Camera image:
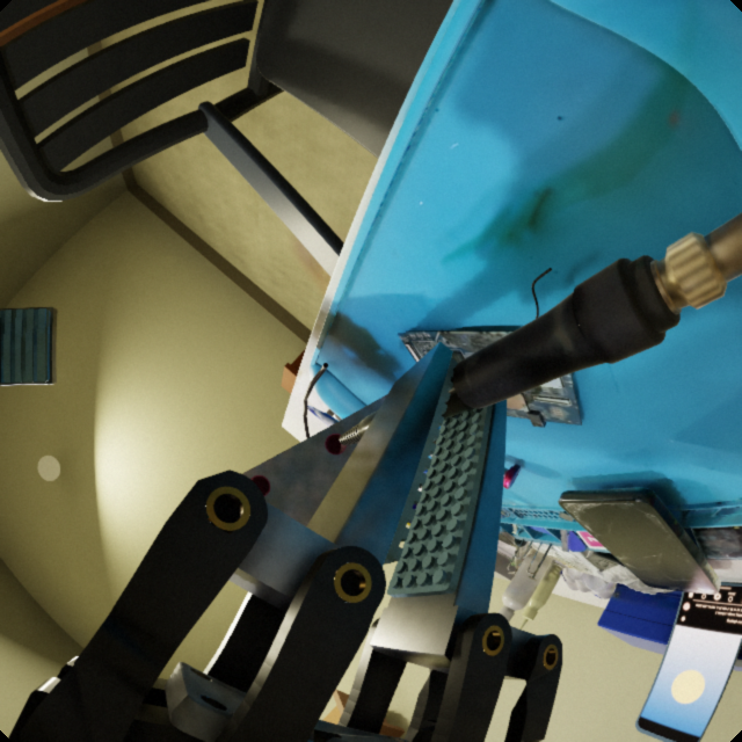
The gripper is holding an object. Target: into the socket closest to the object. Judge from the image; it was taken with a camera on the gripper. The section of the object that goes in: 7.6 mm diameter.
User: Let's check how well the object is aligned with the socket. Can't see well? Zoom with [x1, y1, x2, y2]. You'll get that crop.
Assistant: [300, 380, 420, 500]
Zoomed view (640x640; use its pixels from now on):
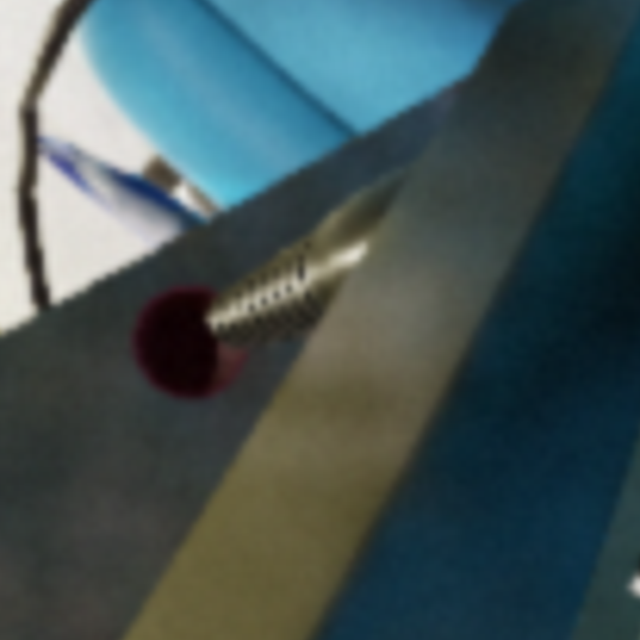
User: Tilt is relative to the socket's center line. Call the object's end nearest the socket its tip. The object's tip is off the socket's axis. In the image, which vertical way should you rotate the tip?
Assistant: Up
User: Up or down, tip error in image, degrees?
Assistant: Down 3°
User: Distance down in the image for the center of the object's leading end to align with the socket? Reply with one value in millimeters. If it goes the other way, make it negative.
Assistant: 1
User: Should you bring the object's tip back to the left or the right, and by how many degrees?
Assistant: The right, 7°
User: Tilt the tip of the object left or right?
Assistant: Right
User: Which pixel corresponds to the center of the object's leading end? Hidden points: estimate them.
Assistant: (234, 321)
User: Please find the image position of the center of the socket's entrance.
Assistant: (190, 342)
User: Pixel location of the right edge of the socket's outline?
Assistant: (242, 344)
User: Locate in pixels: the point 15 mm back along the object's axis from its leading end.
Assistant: (283, 300)
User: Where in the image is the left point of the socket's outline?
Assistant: (137, 340)
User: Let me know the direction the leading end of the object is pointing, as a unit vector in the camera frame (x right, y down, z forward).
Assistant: [-0.38, 0.31, 0.87]
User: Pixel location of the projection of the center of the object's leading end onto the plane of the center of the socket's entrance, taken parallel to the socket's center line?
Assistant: (202, 335)
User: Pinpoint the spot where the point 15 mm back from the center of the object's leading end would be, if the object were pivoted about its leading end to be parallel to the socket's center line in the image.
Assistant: (264, 307)
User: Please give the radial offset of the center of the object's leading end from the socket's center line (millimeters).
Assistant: 2
